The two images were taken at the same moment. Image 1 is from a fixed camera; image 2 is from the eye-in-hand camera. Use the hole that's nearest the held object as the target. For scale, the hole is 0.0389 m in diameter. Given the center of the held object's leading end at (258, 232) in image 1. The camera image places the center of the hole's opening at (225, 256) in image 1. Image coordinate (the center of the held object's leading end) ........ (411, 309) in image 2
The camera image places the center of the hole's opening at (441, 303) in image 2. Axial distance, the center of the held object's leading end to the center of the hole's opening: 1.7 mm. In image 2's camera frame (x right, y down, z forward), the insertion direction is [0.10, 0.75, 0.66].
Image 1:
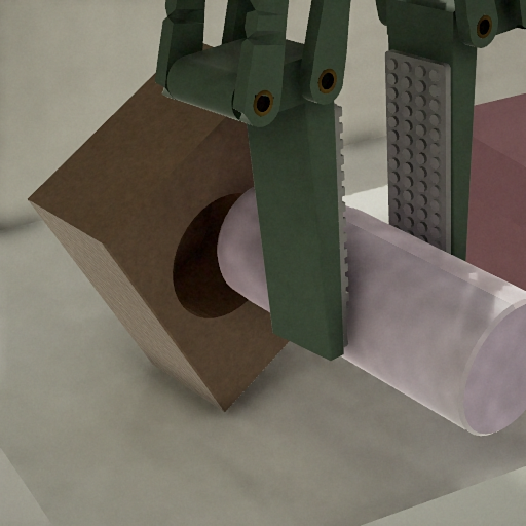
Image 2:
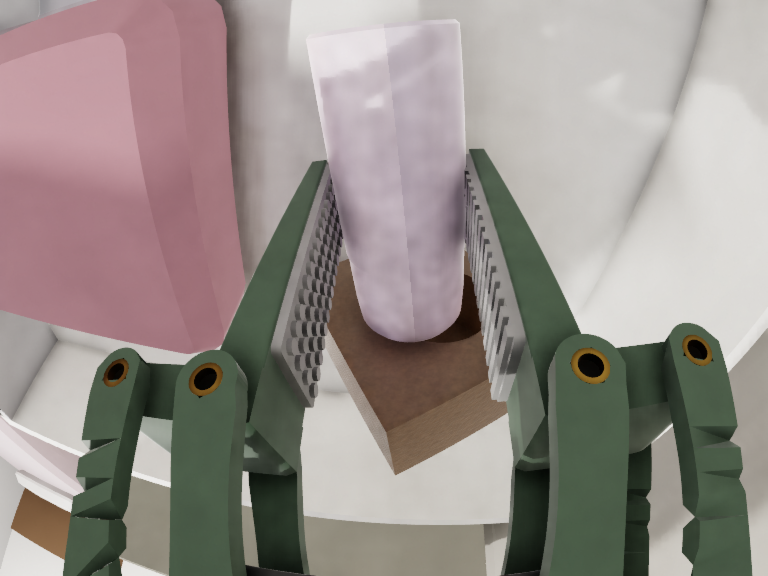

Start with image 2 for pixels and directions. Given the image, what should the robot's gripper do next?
Move the held object 11.3 mm to the right and 4.7 mm further from the camera. Then guide it straight in.
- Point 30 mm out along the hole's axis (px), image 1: (294, 293)
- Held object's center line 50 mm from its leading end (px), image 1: (381, 298)
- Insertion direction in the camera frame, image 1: [-0.65, -0.35, 0.67]
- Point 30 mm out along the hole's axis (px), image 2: (442, 236)
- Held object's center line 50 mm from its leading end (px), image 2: (399, 183)
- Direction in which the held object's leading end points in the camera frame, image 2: [0.11, 0.77, 0.63]
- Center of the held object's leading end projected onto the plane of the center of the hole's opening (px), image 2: (412, 312)
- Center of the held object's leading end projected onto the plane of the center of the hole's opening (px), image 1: (255, 230)

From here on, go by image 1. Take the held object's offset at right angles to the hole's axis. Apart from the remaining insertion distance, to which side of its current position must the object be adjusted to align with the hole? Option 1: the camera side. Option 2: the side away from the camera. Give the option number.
1

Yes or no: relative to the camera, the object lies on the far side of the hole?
Yes
